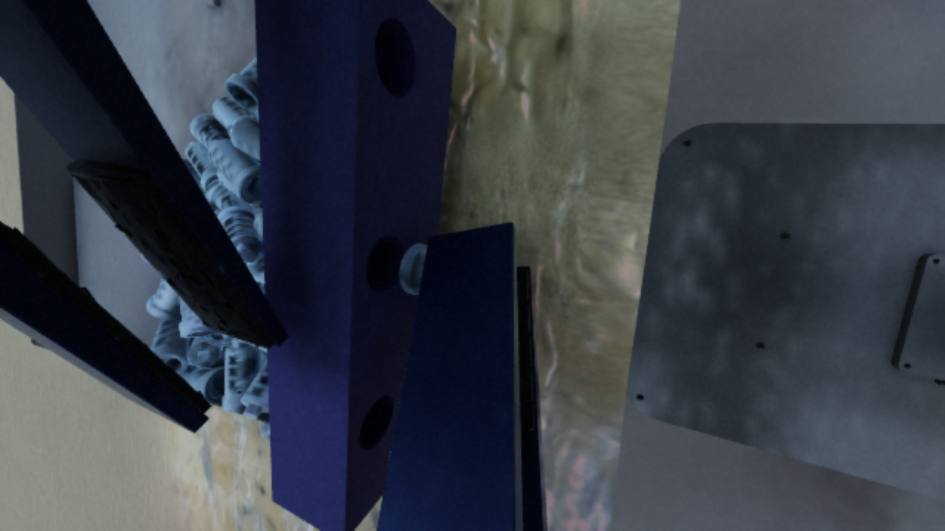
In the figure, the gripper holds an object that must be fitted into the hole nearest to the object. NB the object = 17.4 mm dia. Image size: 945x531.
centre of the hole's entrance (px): [386, 264]
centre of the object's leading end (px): [415, 268]
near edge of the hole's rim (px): [367, 260]
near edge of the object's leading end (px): [399, 264]
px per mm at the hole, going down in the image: 3.2
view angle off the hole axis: 56°
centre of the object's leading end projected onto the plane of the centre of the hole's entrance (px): [407, 266]
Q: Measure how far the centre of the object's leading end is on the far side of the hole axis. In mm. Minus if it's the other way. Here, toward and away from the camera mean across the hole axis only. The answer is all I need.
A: 12.9
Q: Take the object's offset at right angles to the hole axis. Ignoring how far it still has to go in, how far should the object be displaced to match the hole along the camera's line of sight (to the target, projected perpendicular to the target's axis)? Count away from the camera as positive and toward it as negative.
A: -12.9 mm
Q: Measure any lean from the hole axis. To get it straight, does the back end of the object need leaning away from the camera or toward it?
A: Away from the camera
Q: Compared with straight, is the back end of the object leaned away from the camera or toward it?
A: Toward the camera
